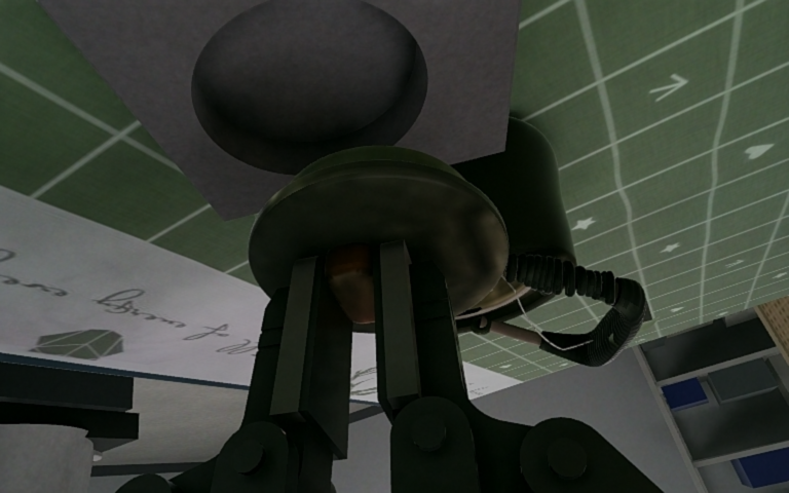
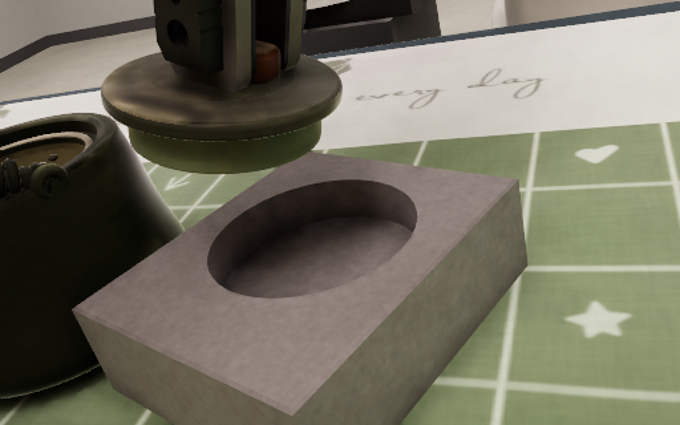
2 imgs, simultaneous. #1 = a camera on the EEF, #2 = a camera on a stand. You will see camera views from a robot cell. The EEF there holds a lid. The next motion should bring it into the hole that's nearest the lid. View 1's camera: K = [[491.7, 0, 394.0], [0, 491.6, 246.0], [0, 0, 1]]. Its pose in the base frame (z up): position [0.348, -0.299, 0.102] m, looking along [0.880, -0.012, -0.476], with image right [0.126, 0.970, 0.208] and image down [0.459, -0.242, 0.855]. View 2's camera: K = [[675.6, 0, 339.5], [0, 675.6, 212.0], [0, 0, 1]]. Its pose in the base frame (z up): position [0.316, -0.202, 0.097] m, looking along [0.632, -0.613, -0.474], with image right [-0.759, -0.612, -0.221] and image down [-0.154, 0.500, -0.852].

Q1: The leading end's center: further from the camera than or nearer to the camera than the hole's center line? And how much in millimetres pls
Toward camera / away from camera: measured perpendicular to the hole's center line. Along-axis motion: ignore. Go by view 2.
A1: 3.4 mm further
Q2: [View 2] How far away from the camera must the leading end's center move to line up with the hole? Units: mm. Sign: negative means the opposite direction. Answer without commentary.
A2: -3.4
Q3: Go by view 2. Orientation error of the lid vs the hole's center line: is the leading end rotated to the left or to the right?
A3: left
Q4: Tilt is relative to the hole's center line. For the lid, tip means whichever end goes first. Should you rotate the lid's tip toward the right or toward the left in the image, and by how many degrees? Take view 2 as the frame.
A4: Toward the right, 14°
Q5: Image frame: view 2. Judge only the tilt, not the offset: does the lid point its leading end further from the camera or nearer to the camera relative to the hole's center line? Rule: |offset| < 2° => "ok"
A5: further
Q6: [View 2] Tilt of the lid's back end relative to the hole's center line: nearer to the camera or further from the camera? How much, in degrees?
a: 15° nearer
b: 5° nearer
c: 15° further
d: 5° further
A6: b
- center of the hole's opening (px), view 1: [315, 102]
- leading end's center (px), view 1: [378, 223]
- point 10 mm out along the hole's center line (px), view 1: [321, 130]
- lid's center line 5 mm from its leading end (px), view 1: [379, 238]
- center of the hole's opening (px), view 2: [311, 231]
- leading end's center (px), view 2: [227, 131]
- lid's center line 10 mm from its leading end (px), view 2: [225, 95]
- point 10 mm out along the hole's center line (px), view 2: [302, 201]
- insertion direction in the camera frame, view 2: [0.22, 0.85, 0.47]
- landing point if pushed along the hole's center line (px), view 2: [263, 240]
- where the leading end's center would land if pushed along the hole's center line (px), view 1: [355, 123]
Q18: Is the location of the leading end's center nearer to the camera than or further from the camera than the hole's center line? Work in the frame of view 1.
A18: further
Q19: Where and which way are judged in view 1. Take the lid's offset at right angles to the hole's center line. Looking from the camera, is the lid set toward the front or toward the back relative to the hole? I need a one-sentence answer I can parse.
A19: It is set toward the back.
